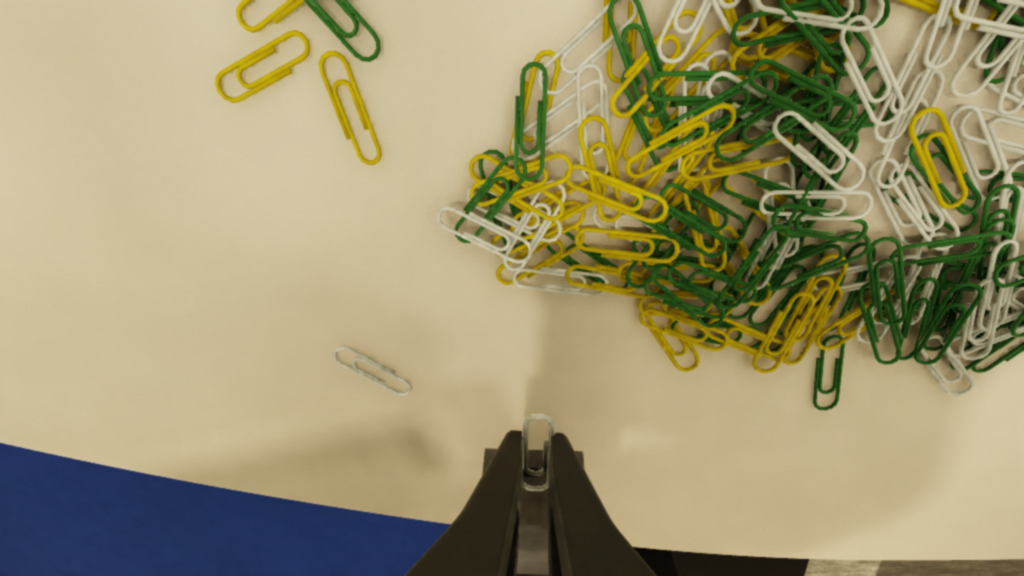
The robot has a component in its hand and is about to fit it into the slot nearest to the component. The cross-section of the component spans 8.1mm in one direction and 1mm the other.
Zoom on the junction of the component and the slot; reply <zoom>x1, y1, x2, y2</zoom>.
<zoom>460, 380, 620, 540</zoom>
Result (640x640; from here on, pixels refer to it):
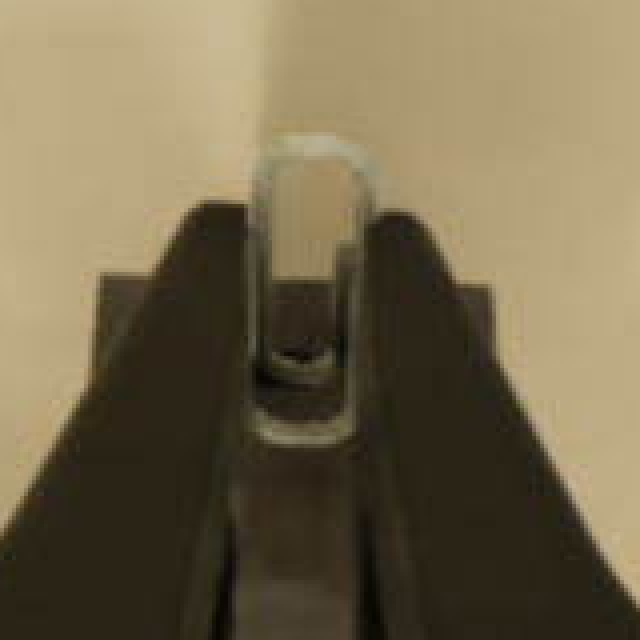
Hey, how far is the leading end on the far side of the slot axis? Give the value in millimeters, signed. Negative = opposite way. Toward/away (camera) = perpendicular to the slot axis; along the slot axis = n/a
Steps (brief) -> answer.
Leading end at [298, 441], slot at [242, 367]
Gap along the axis ≈ 3.3 mm
Pushed straight in, it lands at [298, 465]
Its miss has a component of 97.6 px nearer to the camera
Scale that way ≈ 15.21 px/mm
Offset = 97.6 / 15.21 = 6.4 mm
Answer: -6.4
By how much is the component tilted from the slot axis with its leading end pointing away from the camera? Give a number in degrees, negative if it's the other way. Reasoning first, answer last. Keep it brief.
If it were straight, the component would be seen about 24° from end-on
It's seen about 30° from end-on
Its rear end leans 30 - 24 = 6° further from the camera, so its leading end points nearer to the camera
Answer: -6
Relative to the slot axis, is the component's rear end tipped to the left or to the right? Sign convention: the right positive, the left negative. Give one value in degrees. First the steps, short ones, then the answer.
Leading end at [298, 441]
20 mm back along its center line: [304, 244]
If it were straight, that would be at [301, 277]
The difference has a component of 3.0 px to the right
At about 18.07 px/mm, that's 3.0 / 18.07 = 0.2 mm
Its rear end leans asin(0.2 / 20) = 1° that way, so its leading end points to the left
Answer: 1
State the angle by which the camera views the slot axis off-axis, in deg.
26
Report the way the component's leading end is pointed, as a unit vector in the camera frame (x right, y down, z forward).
[0.01, 0.81, 0.59]
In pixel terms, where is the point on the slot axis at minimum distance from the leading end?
[242, 342]
